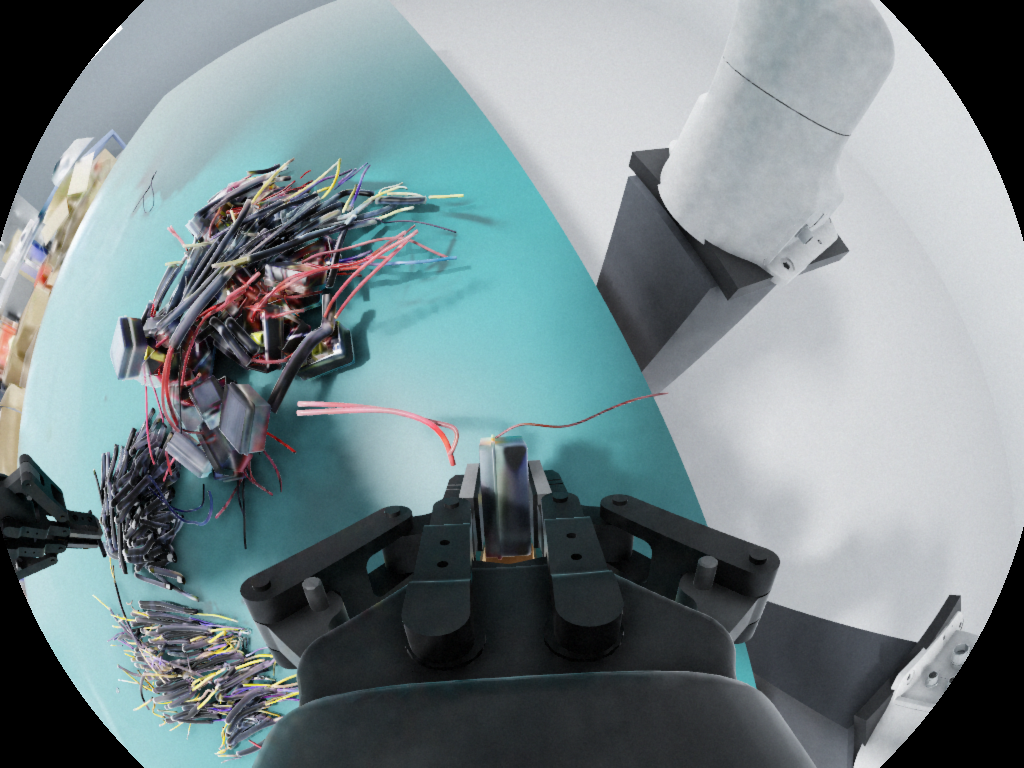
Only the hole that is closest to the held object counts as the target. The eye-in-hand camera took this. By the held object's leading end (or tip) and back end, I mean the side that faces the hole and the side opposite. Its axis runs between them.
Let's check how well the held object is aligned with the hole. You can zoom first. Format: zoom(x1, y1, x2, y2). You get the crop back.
zoom(360, 340, 640, 620)
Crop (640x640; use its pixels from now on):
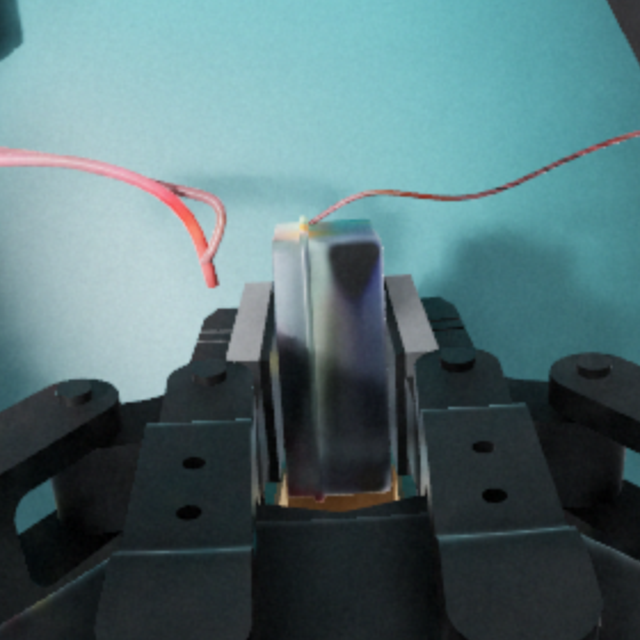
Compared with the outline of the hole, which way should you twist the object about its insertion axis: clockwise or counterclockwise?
Twist it clockwise.
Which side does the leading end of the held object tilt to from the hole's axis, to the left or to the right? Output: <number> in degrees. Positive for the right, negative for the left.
0
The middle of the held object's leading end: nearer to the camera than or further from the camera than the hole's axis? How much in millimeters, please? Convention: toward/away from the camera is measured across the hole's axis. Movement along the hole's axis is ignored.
Further, 5.4 mm
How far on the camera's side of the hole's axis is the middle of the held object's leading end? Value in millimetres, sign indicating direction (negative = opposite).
-5.4
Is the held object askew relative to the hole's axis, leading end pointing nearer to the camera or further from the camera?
Nearer
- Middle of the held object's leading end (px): [336, 475]
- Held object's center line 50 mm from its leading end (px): [322, 210]
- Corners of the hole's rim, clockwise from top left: [285, 469], [394, 465], [403, 548], [271, 552]
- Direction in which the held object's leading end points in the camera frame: [0.05, 1.00, 0.00]
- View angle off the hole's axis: 60°
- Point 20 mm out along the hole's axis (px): [333, 407]
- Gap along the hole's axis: 3.7 mm
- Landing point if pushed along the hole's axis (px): [337, 491]
